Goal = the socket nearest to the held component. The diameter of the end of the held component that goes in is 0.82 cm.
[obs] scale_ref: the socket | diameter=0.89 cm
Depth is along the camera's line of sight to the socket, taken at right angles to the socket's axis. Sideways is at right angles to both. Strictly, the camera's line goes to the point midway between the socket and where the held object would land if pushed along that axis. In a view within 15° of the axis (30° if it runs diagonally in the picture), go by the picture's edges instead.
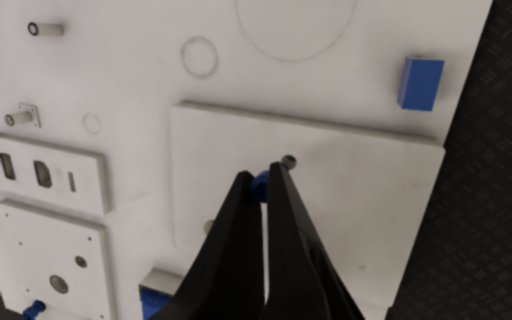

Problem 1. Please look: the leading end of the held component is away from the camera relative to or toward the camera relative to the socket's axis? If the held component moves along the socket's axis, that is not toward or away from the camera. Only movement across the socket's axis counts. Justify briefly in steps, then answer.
Leading end at (281, 170), socket at (288, 162)
Gap along the axis ≈ 19.4 mm
Pushed straight in, it lands at (288, 157)
Its miss has a component of 4.4 px toward the camera
Scale that way ≈ 1.63 px/mm
Offset = 4.4 / 1.63 = 2.7 mm
Answer: Toward
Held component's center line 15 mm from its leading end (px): (272, 180)
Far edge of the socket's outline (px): (285, 168)
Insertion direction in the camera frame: [0.28, -0.35, 0.89]
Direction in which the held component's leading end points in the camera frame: [0.34, -0.27, 0.90]
